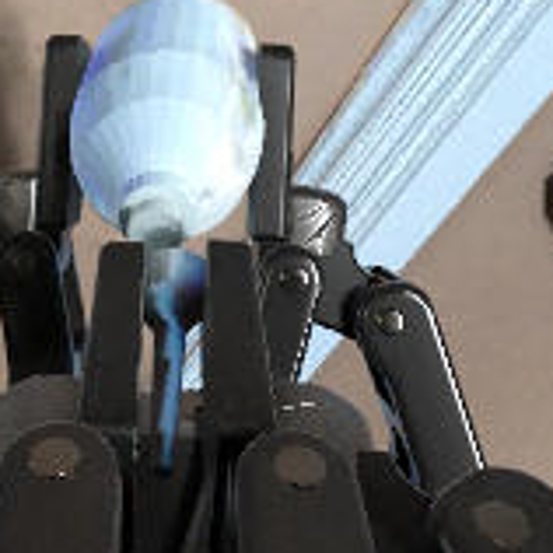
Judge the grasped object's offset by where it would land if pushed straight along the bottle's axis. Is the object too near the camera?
No
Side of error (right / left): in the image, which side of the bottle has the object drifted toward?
Right
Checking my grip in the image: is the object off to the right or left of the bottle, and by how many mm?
Right, 3.4 mm
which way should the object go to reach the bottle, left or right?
left
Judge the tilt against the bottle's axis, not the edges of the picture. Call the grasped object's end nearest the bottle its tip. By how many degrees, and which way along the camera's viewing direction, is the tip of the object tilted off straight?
11° toward the camera
